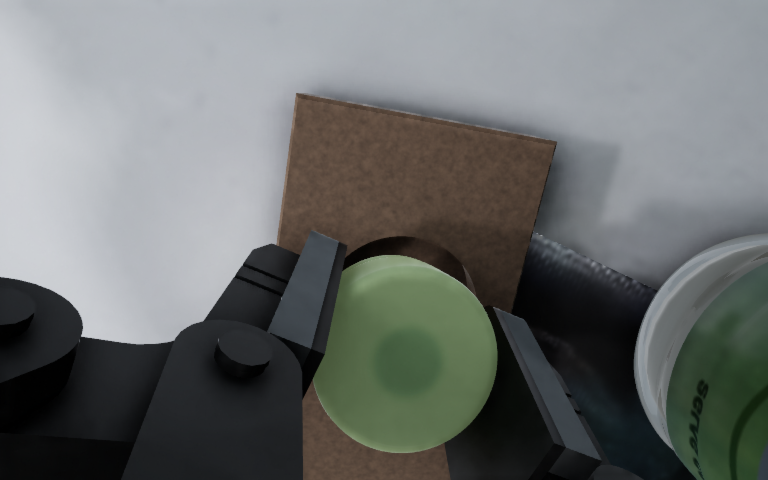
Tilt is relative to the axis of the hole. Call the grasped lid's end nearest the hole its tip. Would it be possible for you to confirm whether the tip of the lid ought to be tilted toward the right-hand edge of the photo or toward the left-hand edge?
It ought to be tilted toward the right-hand edge.

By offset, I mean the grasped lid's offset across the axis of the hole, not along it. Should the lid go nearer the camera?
No

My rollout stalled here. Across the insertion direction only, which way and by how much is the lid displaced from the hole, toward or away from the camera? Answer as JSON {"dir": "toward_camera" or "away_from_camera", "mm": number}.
{"dir": "toward_camera", "mm": 4.4}

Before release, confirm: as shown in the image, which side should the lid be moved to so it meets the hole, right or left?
Right

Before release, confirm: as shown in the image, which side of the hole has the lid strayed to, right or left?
Left

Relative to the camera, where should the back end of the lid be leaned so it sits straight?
Away from the camera
